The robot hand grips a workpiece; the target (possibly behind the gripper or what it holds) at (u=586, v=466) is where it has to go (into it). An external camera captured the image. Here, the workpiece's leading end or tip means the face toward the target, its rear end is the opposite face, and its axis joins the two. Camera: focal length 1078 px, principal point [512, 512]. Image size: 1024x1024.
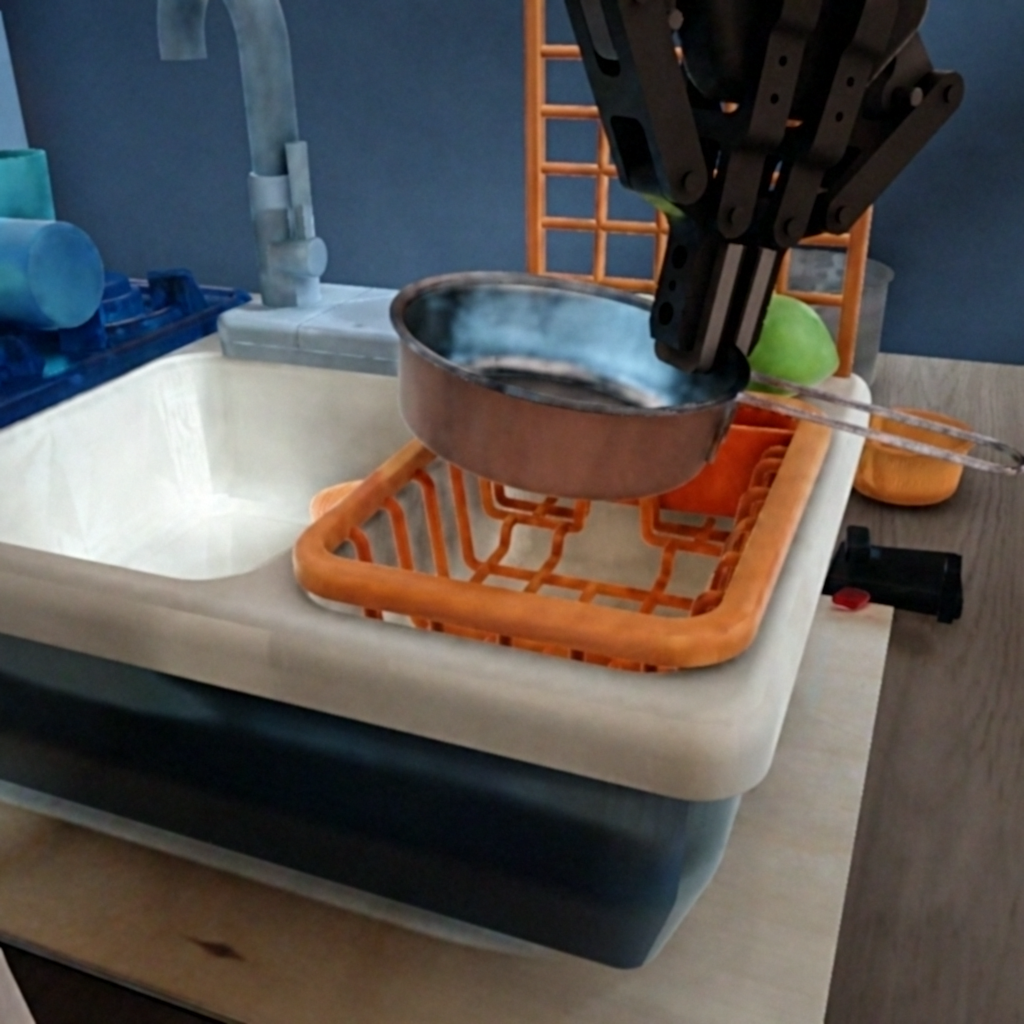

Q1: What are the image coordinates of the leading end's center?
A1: [551, 430]
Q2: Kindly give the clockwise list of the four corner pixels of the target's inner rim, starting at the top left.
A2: [294, 548], [511, 372], [808, 404], [713, 626]
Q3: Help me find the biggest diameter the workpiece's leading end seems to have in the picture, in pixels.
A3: 303
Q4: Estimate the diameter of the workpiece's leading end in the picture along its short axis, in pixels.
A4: 124
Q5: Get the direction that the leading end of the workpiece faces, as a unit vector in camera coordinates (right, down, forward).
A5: [-0.16, 0.86, 0.48]
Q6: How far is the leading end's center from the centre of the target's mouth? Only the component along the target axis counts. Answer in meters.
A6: 0.0097 m
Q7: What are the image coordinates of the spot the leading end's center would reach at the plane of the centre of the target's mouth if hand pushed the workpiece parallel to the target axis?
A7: [551, 461]
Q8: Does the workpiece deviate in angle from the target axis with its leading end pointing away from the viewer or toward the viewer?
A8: away
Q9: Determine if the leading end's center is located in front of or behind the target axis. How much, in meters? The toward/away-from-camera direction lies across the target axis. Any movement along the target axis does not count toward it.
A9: 0.0037 m behind
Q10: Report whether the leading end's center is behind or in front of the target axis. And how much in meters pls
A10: 0.0037 m behind
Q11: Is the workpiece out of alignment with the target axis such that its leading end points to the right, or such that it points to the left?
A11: left
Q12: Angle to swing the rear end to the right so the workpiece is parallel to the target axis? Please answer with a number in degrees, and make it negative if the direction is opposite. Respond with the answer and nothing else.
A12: -10
